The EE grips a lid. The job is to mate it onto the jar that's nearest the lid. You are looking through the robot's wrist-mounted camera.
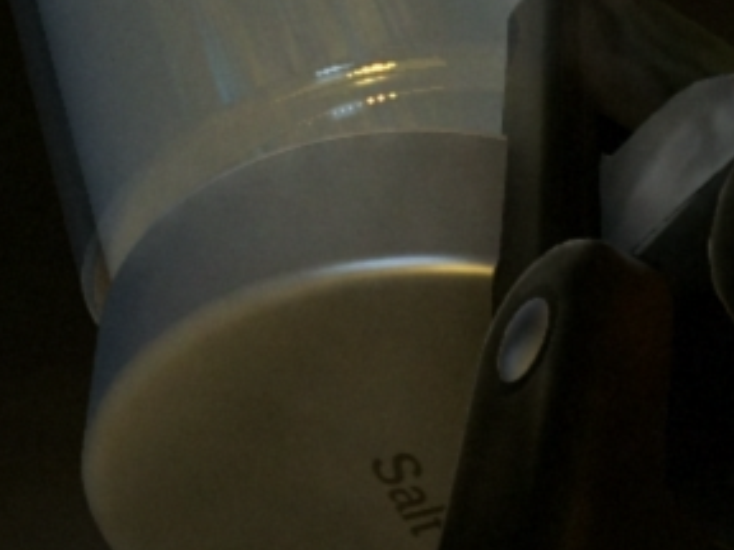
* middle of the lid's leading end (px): (403, 347)
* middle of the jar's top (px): (370, 252)
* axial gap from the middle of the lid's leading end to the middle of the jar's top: 8.8 mm
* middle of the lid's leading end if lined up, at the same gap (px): (406, 348)
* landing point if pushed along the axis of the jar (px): (367, 251)
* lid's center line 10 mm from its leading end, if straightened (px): (447, 465)

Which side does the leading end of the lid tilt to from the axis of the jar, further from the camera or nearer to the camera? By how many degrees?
further, 17°

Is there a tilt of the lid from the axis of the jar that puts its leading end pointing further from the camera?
yes

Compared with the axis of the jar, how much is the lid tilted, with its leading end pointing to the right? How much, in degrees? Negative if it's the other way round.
12

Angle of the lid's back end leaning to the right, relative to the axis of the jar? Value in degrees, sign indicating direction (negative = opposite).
-12

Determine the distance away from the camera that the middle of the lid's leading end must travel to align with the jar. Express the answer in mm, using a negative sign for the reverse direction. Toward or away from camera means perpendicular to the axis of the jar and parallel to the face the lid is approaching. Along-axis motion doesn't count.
0.3
